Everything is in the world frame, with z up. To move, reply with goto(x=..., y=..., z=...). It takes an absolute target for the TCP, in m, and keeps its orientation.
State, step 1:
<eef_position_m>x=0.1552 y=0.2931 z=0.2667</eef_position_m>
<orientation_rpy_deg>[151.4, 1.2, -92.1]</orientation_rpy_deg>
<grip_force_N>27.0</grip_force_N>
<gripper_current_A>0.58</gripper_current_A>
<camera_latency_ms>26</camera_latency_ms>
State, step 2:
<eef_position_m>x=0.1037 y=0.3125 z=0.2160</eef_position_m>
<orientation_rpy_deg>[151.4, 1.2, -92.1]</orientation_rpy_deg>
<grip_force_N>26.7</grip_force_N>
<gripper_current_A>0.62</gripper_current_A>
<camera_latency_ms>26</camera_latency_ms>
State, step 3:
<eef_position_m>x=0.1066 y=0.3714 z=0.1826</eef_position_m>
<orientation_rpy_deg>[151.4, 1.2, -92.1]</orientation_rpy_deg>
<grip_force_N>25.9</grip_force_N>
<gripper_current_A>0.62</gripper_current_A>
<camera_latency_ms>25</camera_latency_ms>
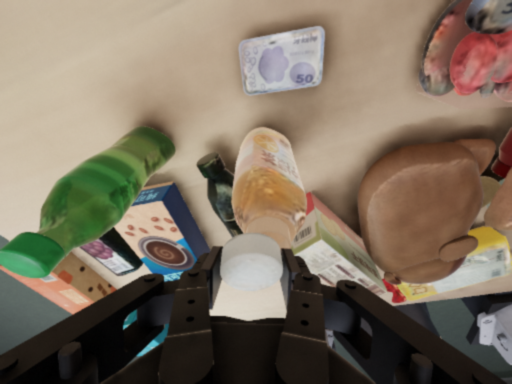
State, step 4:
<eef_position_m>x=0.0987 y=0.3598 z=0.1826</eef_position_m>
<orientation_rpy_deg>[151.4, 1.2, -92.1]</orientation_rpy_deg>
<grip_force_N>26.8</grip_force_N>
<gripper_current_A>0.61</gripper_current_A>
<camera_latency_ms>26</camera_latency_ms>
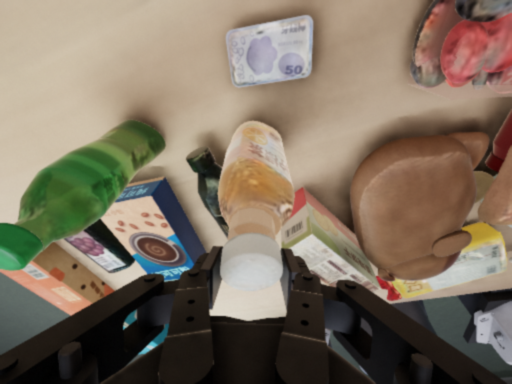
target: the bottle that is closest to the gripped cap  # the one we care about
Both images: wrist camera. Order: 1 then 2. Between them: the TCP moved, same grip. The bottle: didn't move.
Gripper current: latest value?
0.61 A
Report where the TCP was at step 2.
x=0.1037 y=0.3125 z=0.2160
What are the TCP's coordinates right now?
x=0.0987 y=0.3598 z=0.1826
